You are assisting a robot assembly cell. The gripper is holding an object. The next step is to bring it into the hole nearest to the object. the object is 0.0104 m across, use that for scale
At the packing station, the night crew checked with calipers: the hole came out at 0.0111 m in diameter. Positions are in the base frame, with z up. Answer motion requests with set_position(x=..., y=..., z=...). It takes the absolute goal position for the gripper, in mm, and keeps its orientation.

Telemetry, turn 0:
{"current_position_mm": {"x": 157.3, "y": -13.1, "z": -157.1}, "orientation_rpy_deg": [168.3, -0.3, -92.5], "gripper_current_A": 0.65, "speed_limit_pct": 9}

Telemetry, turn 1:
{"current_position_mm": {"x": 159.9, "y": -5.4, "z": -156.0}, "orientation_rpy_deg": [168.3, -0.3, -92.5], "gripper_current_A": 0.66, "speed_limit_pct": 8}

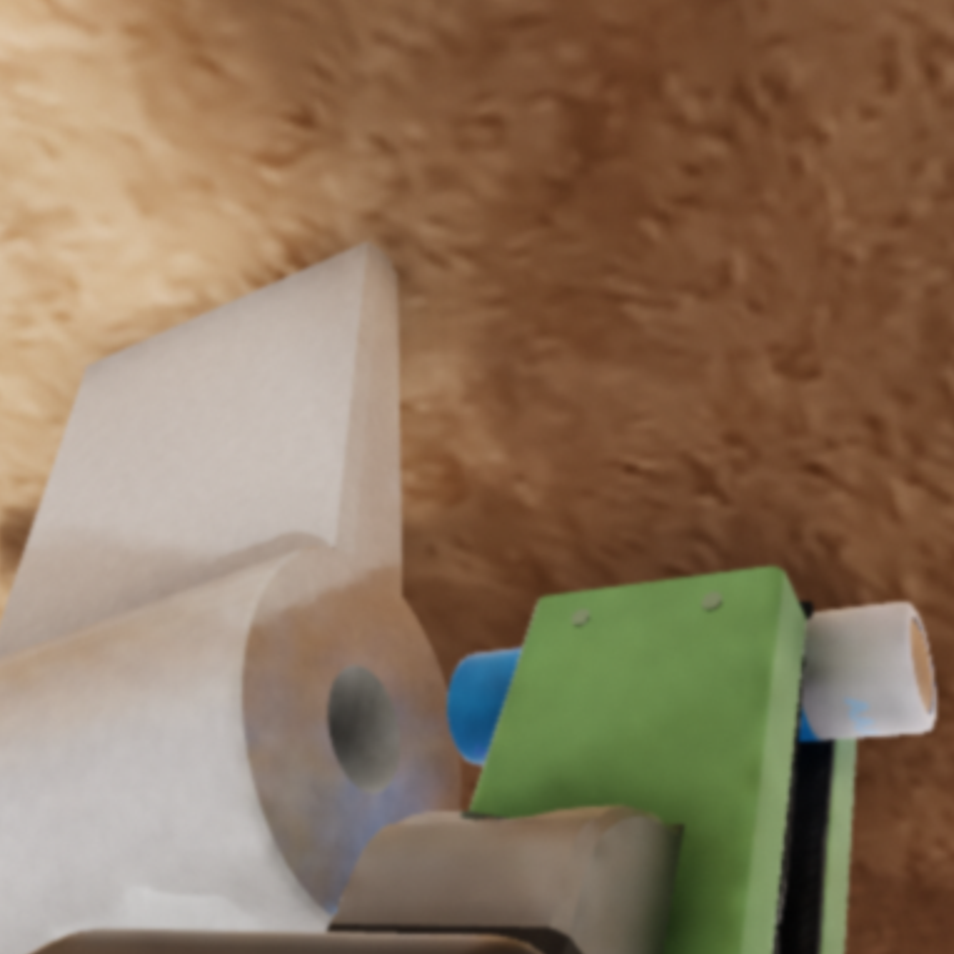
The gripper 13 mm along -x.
set_position(x=146.9, y=-5.4, z=-156.0)

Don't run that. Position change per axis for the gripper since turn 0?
{"x": 2.6, "y": 7.7, "z": 1.1}

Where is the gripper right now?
{"x": 159.9, "y": -5.4, "z": -156.0}
